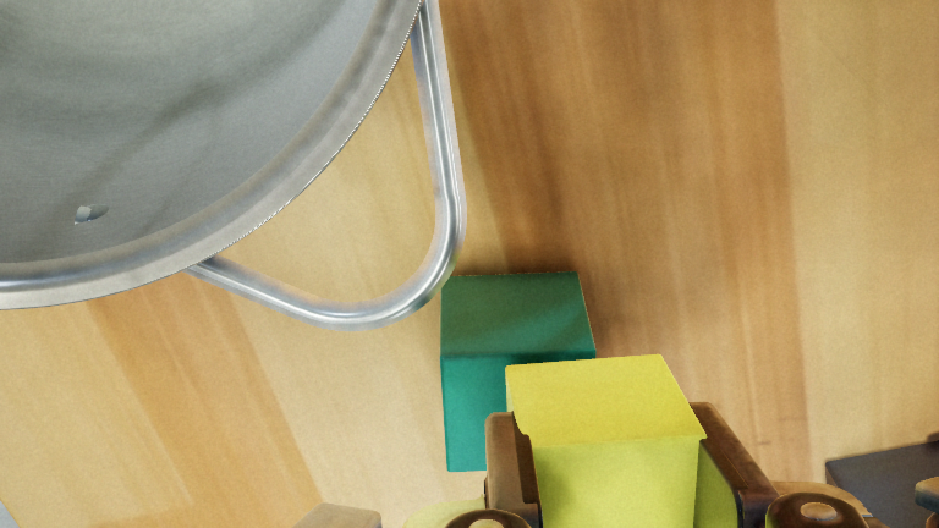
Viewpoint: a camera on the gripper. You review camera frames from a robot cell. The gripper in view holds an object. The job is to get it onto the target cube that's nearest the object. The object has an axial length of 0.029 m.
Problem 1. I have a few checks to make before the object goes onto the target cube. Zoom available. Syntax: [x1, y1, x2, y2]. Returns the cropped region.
[300, 28, 800, 528]
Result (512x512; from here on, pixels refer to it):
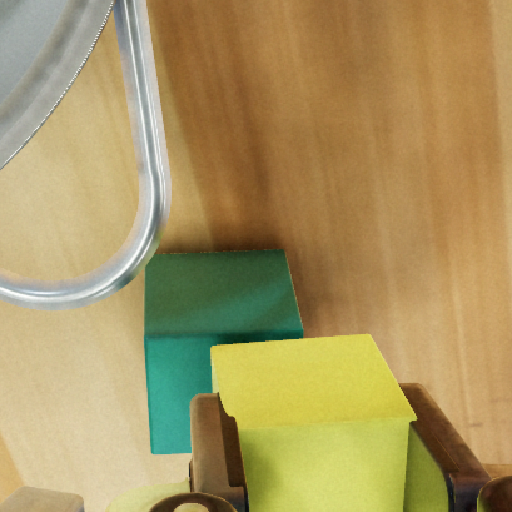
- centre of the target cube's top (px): (224, 396)
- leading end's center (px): (291, 408)
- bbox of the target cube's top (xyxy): [142, 329, 305, 457]
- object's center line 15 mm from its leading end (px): (306, 453)
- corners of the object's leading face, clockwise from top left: (210, 344), (370, 332), (367, 468), (216, 480)
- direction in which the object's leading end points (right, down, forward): [-0.06, -0.35, 0.93]
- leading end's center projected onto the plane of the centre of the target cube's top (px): (288, 390)

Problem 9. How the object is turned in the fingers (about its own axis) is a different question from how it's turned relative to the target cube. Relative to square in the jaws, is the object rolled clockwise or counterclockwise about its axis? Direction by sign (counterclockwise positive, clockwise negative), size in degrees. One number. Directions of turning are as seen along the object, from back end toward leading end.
1

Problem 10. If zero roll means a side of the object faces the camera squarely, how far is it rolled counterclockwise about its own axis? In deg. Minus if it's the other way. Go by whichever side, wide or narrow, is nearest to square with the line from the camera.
-16

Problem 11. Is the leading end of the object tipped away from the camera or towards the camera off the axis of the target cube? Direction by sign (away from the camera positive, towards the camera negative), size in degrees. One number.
10

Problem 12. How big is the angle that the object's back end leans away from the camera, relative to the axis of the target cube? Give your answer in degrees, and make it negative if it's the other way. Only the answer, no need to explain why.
-10

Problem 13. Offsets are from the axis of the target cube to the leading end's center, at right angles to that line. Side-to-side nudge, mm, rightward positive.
-12.0 mm

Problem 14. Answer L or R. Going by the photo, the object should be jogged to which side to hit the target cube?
L

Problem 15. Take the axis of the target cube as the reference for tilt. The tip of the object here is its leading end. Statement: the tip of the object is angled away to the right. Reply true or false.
false

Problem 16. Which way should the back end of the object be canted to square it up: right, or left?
It should be canted left.
